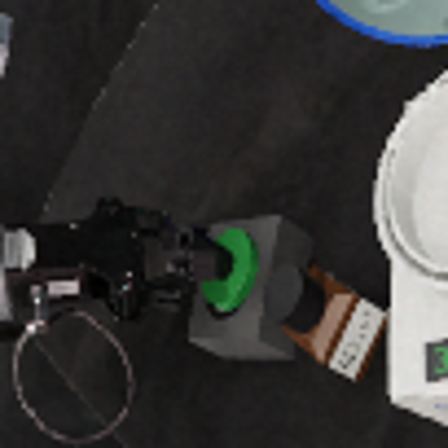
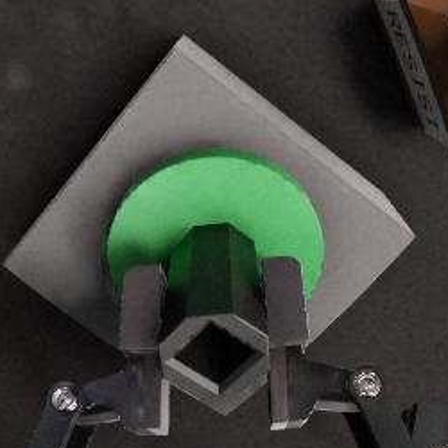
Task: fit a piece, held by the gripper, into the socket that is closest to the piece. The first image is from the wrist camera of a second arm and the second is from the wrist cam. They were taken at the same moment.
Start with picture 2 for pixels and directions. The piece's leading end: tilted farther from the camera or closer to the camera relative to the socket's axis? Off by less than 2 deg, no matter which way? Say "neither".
neither
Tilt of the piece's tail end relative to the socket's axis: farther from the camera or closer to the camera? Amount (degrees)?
1 deg farther
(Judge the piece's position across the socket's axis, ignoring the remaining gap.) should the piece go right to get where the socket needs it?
no
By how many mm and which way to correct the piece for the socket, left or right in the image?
3 mm left
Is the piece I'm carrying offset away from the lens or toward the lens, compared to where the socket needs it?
It's offset toward the lens.
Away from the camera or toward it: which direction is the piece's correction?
Away from the camera.
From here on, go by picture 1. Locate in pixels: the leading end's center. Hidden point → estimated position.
x=233, y=271
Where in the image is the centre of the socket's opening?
x=228, y=279
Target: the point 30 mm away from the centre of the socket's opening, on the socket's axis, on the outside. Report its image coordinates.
x=198, y=259
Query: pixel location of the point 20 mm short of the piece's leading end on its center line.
x=212, y=258
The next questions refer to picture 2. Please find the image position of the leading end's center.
x=215, y=245
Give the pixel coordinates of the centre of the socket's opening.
x=202, y=268
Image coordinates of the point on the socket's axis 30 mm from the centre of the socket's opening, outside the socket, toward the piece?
x=197, y=329
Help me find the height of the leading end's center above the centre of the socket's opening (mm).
4
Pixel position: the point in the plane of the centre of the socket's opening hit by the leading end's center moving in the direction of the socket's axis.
x=215, y=238
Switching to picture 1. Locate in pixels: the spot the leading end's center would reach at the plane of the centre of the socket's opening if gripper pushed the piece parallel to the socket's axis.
x=237, y=274
